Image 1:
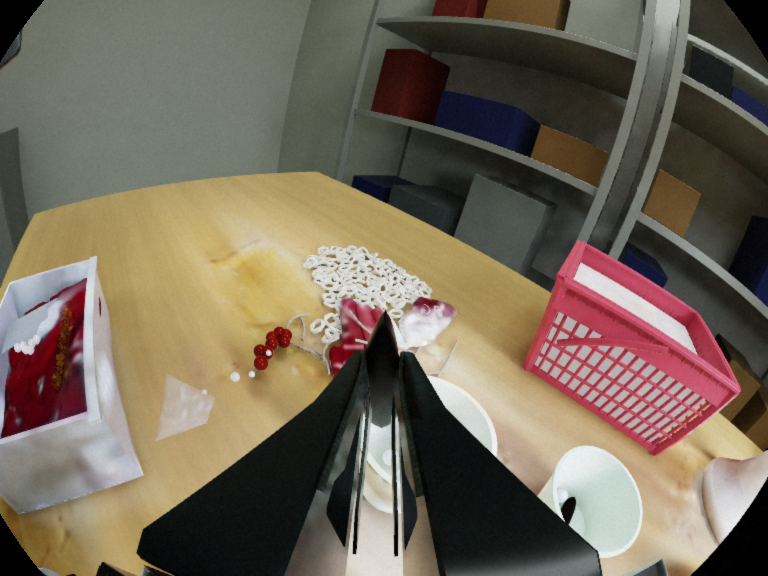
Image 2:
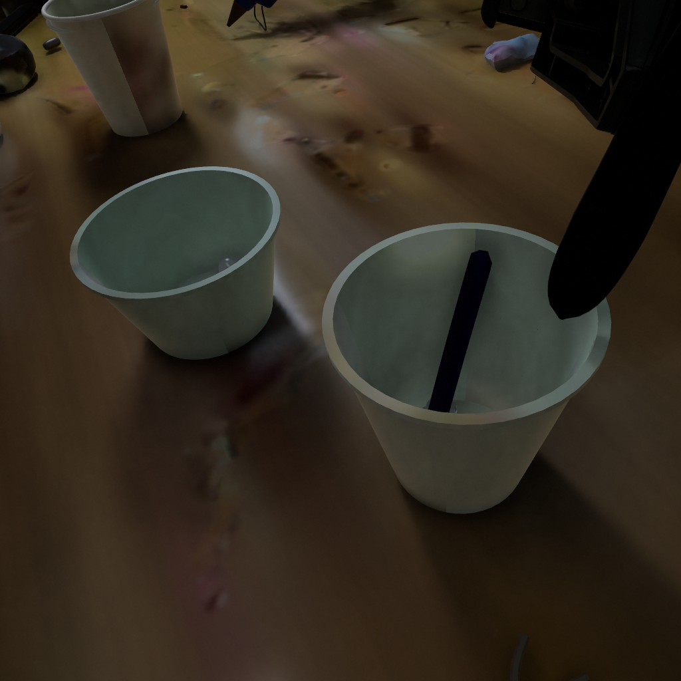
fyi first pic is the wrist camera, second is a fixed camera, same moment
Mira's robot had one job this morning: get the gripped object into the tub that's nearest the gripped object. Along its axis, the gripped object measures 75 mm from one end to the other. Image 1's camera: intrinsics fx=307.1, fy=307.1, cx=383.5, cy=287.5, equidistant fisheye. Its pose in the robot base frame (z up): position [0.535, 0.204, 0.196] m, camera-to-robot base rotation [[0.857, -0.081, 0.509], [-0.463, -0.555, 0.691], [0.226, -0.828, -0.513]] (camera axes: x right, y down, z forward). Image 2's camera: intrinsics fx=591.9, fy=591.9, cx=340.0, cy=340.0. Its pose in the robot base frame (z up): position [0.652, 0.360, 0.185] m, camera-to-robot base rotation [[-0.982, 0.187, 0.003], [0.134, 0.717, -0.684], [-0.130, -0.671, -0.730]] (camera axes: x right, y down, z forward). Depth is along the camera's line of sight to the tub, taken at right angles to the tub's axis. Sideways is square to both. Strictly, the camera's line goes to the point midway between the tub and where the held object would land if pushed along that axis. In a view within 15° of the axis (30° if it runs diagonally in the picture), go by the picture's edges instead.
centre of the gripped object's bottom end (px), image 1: (381, 422)
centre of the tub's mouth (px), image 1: (430, 429)
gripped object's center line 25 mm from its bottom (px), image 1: (381, 399)
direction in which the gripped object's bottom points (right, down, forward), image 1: [-0.01, 0.73, 0.69]
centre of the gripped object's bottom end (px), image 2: (562, 313)
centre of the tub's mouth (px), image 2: (460, 307)
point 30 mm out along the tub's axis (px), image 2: (462, 214)
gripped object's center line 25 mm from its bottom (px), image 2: (606, 225)
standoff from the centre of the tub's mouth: 2.8 mm
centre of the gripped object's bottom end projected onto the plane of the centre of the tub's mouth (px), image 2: (561, 321)
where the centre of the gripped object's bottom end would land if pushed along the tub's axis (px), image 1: (380, 425)
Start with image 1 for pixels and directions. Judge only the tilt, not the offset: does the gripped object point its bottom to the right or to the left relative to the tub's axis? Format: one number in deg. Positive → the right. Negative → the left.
6.1
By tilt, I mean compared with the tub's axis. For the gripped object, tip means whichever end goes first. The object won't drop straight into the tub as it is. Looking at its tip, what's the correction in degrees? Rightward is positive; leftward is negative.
-6.1°
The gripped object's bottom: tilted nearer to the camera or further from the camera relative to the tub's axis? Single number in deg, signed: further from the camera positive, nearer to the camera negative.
16.1
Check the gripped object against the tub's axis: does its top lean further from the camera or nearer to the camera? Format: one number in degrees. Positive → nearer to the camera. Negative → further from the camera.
16.1
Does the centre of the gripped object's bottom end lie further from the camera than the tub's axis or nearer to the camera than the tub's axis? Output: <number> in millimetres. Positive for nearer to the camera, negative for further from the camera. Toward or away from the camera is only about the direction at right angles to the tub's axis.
11.8
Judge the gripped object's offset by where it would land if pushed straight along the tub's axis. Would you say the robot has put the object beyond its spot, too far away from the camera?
No
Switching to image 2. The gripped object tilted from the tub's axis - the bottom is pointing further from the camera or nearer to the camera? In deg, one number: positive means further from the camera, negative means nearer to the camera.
-10.6
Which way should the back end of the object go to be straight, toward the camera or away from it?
Toward the camera, by 10.6°.
